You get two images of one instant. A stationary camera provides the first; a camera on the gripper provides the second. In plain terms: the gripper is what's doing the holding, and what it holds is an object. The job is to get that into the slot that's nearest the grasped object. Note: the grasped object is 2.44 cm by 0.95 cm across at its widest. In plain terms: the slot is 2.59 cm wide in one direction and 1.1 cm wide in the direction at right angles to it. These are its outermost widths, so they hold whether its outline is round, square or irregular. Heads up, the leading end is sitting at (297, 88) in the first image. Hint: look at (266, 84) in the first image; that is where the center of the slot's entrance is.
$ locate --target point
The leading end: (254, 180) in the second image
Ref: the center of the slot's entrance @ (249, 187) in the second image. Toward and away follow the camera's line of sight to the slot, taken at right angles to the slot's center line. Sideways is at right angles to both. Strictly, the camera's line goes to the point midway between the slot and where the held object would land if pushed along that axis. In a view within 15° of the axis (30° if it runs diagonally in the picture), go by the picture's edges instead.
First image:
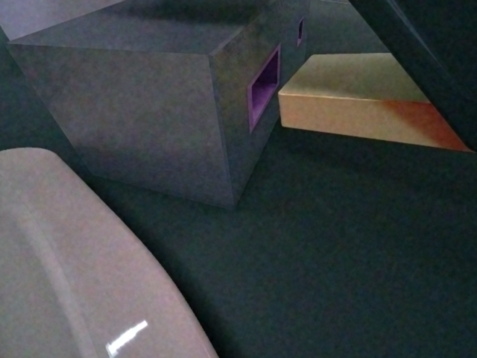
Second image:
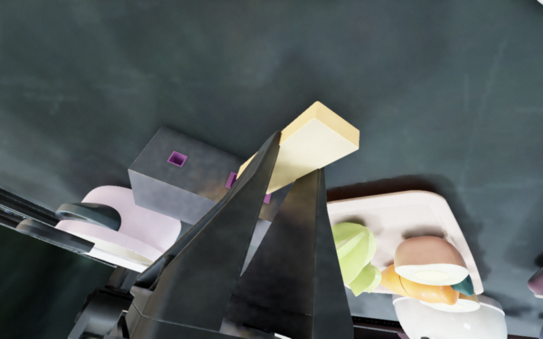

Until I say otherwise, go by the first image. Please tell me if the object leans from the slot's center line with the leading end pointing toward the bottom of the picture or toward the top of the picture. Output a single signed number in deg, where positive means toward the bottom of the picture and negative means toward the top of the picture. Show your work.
Leading end at (297, 88)
20 mm back along its center line: (374, 92)
If it were straight, that would be at (374, 95)
The difference has a component of 3.1 px toward the top of the picture
At about 4.31 px/mm, that's 3.1 / 4.31 = 0.7 mm
Its tail end leans asin(0.7 / 20) = 2° that way, so its leading end points toward the bottom of the picture
=> 2

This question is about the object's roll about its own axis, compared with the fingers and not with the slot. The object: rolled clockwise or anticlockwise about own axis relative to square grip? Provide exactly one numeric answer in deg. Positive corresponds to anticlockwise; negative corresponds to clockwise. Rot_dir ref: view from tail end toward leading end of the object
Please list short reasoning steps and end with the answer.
Across its leading end, its midline runs from (295, 72) to (297, 104)
Square in the fingers, that would run from (295, 72) to (297, 104)
So it's rolled about 0°
=> 0

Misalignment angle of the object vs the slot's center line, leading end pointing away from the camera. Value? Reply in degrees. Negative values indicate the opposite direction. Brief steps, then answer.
If it were straight, the object would be seen about 82° from end-on
It's seen about 68° from end-on
Its tail end leans 82 - 68 = 14° nearer to the camera, so its leading end points further from the camera
=> 14
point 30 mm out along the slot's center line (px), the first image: (379, 94)
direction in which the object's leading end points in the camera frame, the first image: [-0.83, -0.23, 0.51]
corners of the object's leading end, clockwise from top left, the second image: (240, 166), (270, 182), (267, 194), (235, 179)
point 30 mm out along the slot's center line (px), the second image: (265, 164)
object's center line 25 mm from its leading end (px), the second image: (273, 167)
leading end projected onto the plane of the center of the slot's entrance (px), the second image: (249, 187)
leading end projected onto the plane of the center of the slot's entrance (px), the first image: (266, 86)
